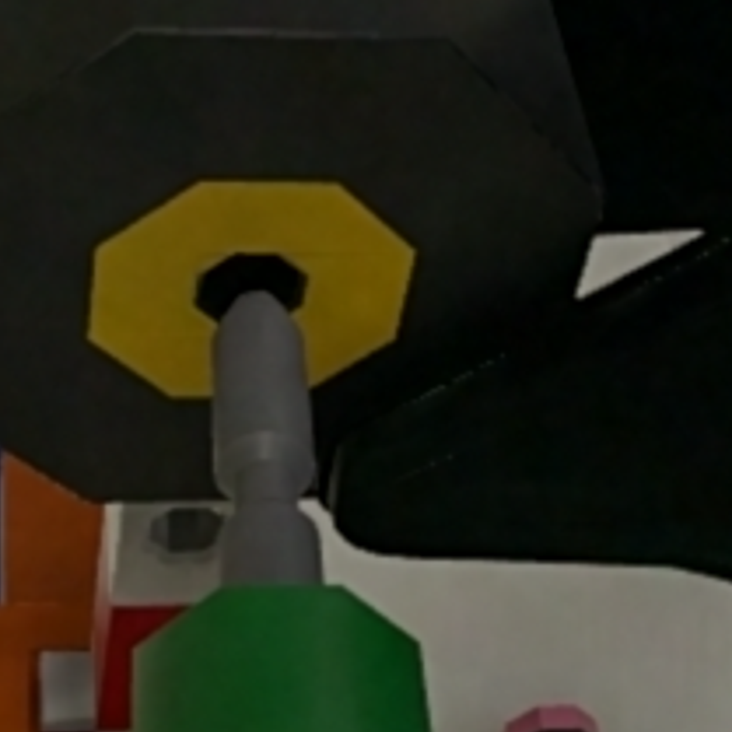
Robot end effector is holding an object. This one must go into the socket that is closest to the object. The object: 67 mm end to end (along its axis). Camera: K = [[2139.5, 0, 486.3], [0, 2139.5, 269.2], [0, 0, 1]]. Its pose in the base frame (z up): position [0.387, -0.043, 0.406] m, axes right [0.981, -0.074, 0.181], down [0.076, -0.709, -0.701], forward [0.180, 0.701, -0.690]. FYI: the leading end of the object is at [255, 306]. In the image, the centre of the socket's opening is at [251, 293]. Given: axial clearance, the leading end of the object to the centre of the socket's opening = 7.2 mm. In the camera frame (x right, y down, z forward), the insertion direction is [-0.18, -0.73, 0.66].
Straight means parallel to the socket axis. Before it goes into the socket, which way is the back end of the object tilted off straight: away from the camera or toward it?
The back end is tilted 11° toward the camera.
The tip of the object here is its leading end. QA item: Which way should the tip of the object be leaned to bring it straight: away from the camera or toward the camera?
The tip should be leaned 11° toward the camera.
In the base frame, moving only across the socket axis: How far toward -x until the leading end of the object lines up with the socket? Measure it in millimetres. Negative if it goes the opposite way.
-1.1
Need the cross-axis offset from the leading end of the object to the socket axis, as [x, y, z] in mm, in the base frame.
[1.1, 0.2, -6.5]
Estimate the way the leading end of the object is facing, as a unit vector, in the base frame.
[-0.02, 0.99, -0.16]
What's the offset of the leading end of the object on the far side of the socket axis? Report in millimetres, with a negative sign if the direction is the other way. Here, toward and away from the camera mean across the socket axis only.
-6.6
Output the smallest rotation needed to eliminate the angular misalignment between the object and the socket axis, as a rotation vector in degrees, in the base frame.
[10, 1, 5]
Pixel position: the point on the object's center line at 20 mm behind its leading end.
[267, 513]
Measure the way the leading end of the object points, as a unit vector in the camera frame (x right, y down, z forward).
[-0.12, -0.59, 0.80]
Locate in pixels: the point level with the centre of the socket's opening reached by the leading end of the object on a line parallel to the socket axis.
[244, 229]
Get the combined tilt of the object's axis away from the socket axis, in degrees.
12°
